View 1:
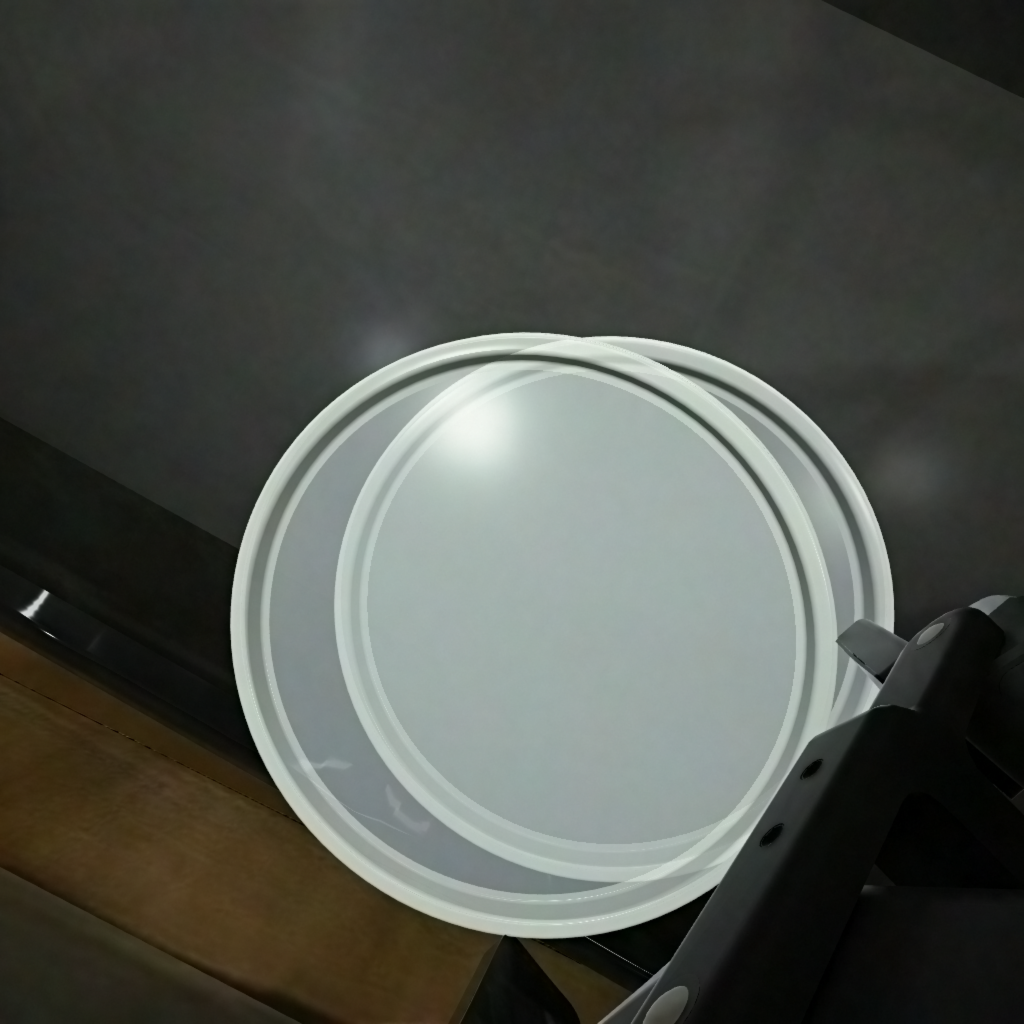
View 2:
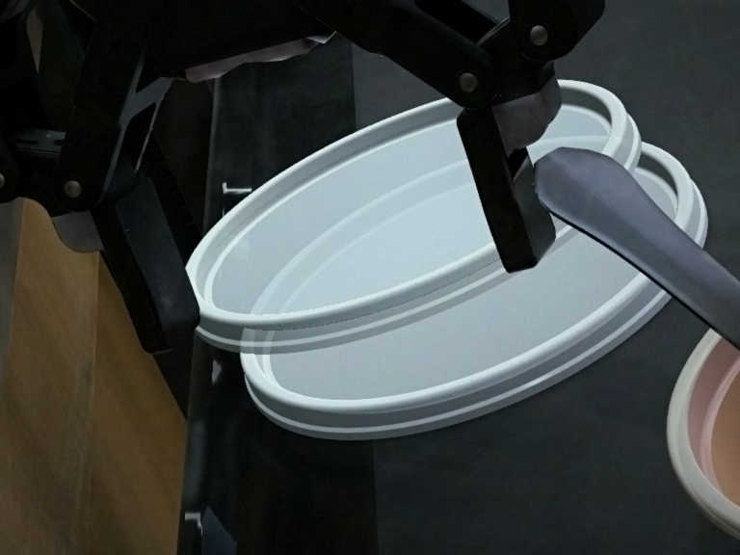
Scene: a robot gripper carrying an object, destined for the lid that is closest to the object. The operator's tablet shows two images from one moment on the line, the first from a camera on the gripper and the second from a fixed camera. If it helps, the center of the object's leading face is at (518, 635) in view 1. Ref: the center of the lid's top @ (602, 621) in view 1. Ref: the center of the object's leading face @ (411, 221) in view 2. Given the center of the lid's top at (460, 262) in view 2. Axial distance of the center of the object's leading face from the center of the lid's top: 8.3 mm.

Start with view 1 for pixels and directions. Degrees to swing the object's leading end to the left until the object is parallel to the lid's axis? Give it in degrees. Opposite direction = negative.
3
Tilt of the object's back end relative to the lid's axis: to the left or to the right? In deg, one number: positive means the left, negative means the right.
3
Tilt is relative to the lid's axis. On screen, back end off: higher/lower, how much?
Higher, 2°
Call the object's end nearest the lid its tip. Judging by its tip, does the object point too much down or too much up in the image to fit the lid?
down
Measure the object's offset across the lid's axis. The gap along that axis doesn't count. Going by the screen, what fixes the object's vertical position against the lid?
Bring it higher
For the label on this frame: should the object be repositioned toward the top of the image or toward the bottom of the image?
Top
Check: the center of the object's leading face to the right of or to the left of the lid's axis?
left
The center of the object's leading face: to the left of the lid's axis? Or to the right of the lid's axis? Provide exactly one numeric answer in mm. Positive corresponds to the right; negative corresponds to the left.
-17
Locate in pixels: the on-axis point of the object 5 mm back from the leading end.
(514, 641)
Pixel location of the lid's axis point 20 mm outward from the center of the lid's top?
(603, 649)
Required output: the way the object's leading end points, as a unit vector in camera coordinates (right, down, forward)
[0.17, -0.07, 0.98]
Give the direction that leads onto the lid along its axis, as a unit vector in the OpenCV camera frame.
[0.11, -0.10, 0.99]
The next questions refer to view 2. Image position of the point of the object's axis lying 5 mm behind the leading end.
(404, 204)
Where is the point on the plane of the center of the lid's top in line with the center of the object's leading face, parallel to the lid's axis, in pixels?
(424, 249)
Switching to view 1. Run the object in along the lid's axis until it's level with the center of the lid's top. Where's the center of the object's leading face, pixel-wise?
(522, 624)
